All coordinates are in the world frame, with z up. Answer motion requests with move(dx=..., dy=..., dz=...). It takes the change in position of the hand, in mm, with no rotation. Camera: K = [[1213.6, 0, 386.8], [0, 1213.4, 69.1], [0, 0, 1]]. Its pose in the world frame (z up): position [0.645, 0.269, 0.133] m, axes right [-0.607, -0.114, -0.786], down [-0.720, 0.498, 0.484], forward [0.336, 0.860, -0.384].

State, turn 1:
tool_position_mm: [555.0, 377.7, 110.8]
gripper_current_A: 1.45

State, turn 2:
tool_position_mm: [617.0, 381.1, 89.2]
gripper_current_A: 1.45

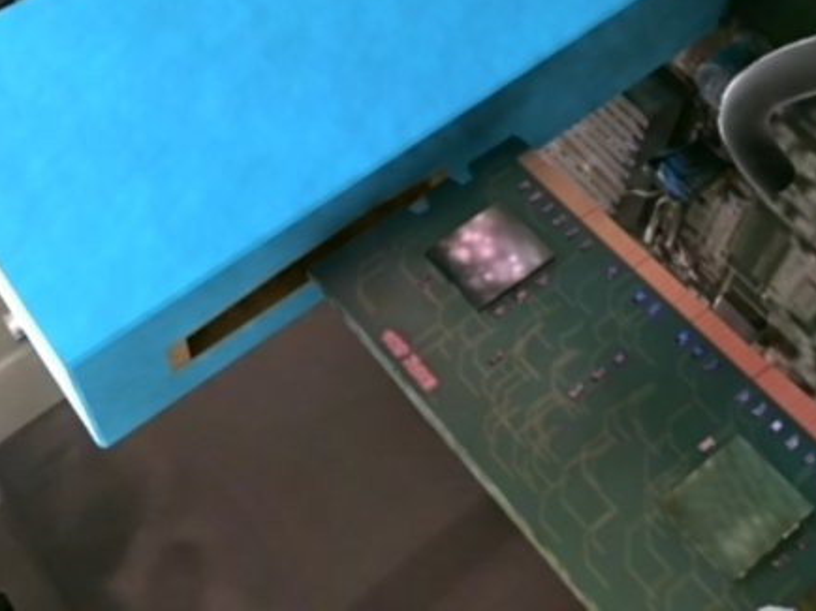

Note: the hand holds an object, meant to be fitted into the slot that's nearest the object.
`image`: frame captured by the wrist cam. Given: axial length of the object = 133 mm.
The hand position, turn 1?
[555.0, 377.7, 110.8]

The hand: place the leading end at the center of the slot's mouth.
move(dx=1.5, dy=3.4, dz=13.1)

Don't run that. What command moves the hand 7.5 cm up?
move(dx=0.0, dy=0.0, dz=75.0)
